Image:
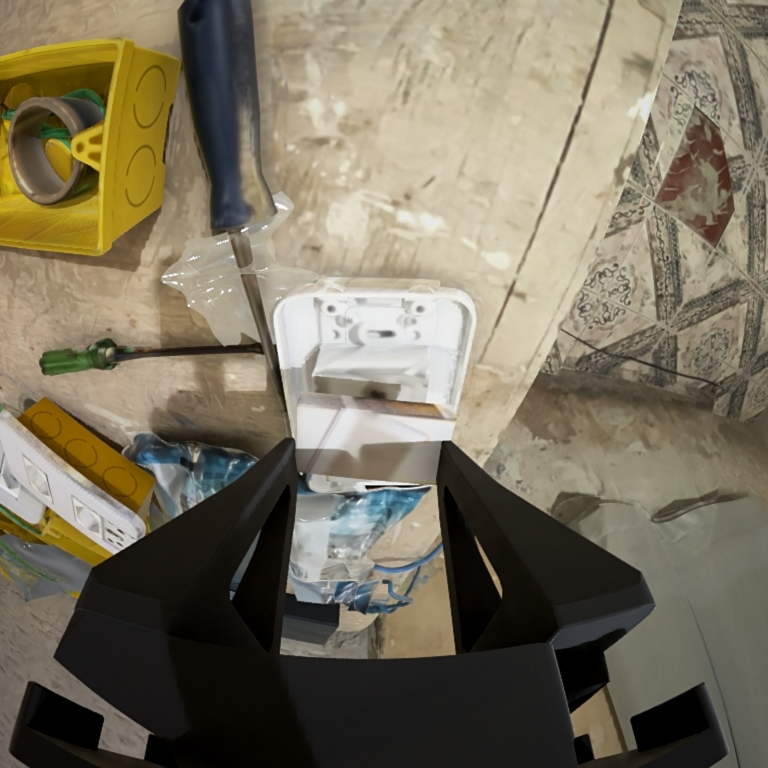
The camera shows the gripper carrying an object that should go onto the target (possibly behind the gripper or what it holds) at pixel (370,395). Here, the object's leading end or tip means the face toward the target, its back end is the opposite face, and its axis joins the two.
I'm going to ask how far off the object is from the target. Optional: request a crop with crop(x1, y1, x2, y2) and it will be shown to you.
crop(250, 250, 530, 530)
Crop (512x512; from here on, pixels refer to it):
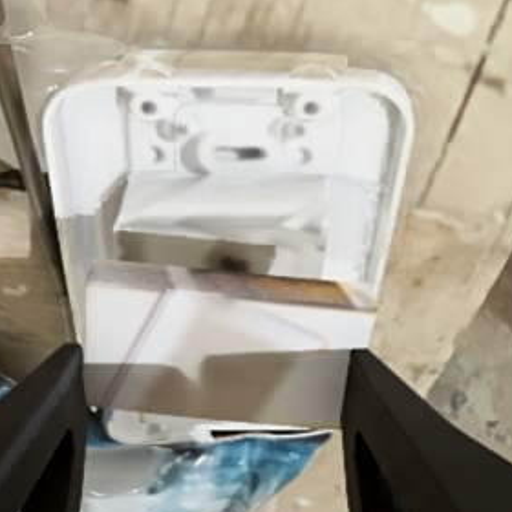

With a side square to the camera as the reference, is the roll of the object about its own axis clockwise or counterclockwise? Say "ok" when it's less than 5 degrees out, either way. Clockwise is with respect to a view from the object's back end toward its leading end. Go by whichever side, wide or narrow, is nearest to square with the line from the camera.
clockwise

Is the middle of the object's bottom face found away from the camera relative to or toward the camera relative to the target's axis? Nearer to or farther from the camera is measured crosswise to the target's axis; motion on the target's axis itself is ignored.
toward

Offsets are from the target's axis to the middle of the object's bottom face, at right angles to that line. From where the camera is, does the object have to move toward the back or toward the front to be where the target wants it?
back

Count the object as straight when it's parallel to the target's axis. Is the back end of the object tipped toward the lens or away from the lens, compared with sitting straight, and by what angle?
Toward the lens, 13°

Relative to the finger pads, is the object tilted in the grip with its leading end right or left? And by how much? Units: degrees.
0 degrees

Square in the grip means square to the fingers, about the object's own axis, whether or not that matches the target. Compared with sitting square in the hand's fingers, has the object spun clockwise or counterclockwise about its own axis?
clockwise
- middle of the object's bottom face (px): [222, 340]
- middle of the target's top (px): [220, 266]
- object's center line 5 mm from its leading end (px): [222, 357]
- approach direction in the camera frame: [-0.02, -0.63, 0.78]
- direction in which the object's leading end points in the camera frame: [-0.04, -0.44, 0.90]
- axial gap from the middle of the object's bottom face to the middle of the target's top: 34 mm
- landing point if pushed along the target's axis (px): [223, 222]
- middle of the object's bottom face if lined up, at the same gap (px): [218, 385]
